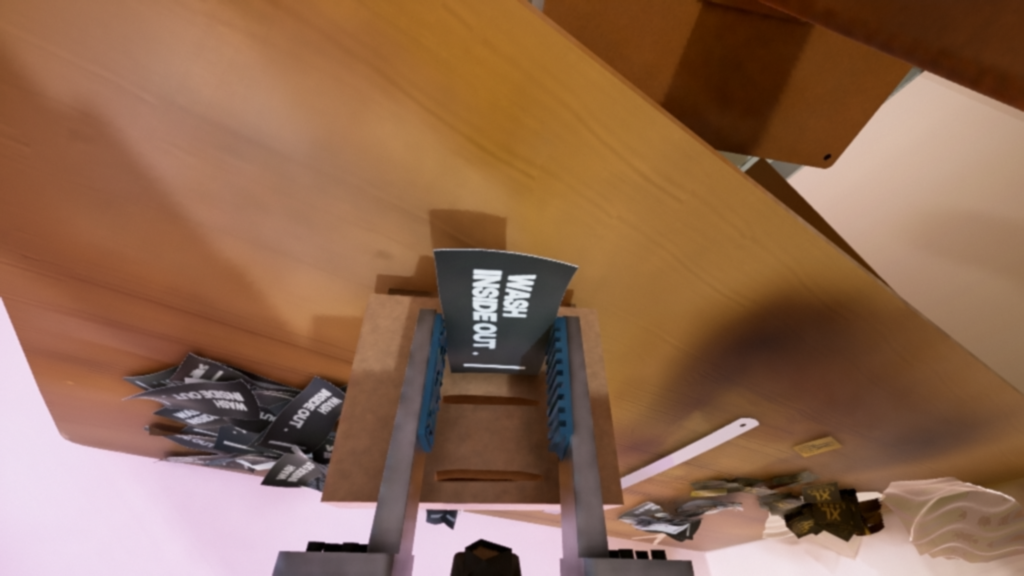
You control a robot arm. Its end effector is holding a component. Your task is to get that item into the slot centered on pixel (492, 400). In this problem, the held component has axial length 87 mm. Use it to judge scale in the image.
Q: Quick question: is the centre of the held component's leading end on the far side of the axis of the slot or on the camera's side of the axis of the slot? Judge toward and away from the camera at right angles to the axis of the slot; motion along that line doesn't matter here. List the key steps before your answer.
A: Leading end at [494, 373], slot at [492, 400]
Gap along the axis ≈ 1.9 mm
Pushed straight in, it lands at [494, 375]
Its miss has a component of 24.6 px away from the camera
Scale that way ≈ 2.15 px/mm
Offset = 24.6 / 2.15 = 11.4 mm
Answer: Far side
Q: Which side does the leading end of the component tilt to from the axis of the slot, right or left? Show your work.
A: Leading end at [494, 373]
50 mm back along its center line: [499, 320]
If it were straight, that would be at [508, 321]
The difference has a component of 9.1 px left
At about 2.85 px/mm, that's 9.1 / 2.85 = 3.2 mm
Its rear end leans asin(3.2 / 50) = 4° that way, so its leading end points right
Answer: Right
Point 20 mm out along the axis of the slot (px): [496, 384]
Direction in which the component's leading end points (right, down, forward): [-0.07, 0.56, 0.83]
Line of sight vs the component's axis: 21°
